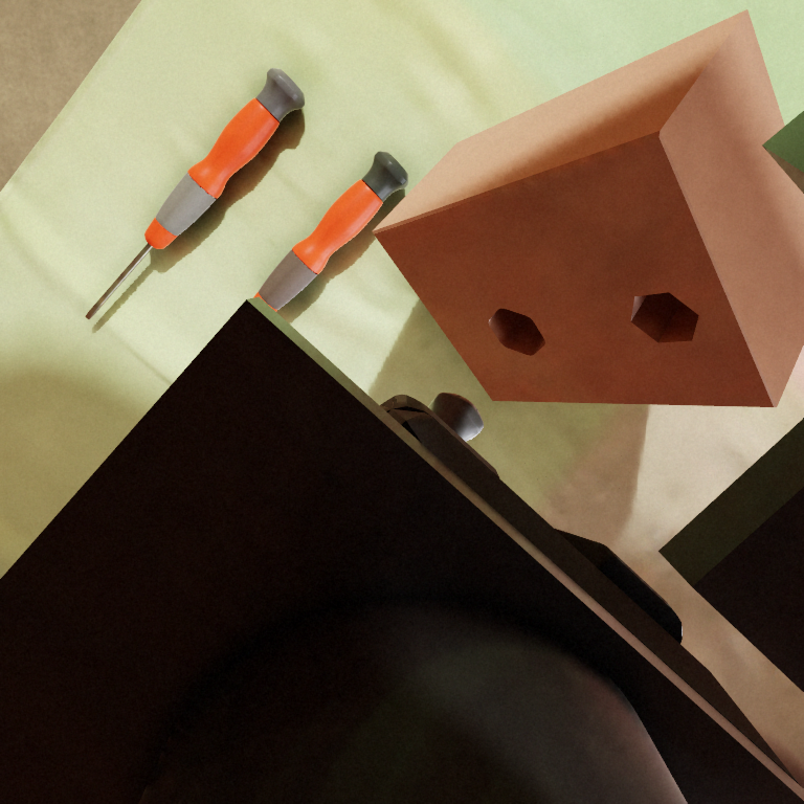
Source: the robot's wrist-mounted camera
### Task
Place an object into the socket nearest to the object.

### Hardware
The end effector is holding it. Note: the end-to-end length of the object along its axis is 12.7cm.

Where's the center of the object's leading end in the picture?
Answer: (462, 406)
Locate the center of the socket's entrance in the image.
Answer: (516, 332)
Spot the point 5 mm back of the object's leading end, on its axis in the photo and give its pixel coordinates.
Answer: (453, 419)
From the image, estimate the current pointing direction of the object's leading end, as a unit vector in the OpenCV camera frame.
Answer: [0.55, -0.72, 0.42]
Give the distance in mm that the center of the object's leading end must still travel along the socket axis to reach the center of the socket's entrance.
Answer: 28.1 mm
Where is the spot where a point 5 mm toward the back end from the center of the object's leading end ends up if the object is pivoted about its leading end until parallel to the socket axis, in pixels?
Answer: (453, 419)
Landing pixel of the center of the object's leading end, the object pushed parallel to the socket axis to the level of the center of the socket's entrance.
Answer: (509, 341)
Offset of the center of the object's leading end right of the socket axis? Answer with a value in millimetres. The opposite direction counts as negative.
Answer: -0.1
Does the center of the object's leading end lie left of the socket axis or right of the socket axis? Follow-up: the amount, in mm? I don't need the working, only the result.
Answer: Left, 0.1 mm
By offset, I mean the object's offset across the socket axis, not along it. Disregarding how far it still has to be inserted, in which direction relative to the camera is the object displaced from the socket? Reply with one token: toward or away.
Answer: away
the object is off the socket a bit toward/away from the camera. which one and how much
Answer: away, 5.5 mm
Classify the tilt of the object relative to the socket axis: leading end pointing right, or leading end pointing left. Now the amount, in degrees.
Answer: 0°
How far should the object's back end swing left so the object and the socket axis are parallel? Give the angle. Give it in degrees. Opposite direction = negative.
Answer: 0
